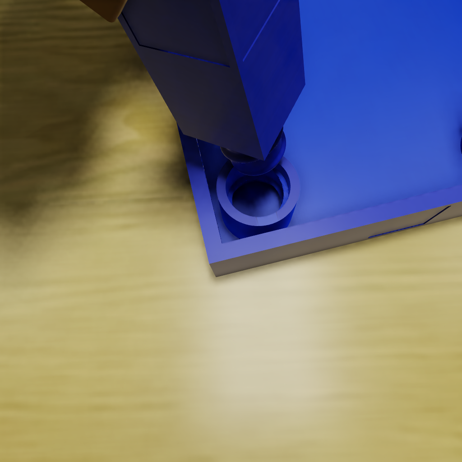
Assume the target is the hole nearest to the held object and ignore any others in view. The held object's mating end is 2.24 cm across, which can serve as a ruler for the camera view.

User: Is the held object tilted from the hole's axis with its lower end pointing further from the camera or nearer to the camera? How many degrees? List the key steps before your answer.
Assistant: Lower end at [256, 153]
50 mm back along its center line: [224, 47]
If it were straight, that would be at [260, 61]
The difference has a component of 15.5 px further from the camera
At about 3.27 px/mm, that's 15.5 / 3.27 = 4.7 mm
Its tail end leans asin(4.7 / 50) = 5° that way, so its lower end points nearer to the camera
=> 5° nearer
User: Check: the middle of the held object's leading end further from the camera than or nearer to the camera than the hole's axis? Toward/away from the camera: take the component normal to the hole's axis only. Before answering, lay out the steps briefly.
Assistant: Lower end at [256, 153], hole at [257, 186]
Gap along the axis ≈ 4.2 mm
Pushed straight in, it lands at [256, 158]
Its miss has a component of 27.5 px further from the camera
Scale that way ≈ 2.41 px/mm
Offset = 27.5 / 2.41 = 11.4 mm
=> Further
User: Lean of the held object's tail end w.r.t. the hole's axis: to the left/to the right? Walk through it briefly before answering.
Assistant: Lower end at [256, 153]
50 mm back along its center line: [224, 47]
If it were straight, that would be at [260, 61]
The difference has a component of 36.9 px to the left
At about 3.9 px/mm, that's 36.9 / 3.9 = 9.5 mm
Its tail end leans asin(9.5 / 50) = 11° that way, so its lower end points to the right
=> Left
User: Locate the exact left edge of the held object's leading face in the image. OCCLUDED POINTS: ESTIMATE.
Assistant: [230, 155]
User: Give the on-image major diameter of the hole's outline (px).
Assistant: 65
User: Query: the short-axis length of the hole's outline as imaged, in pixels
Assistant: 59
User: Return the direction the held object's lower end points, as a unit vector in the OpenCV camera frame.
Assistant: [0.23, 0.37, 0.90]
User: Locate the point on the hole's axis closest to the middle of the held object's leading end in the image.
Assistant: [258, 181]
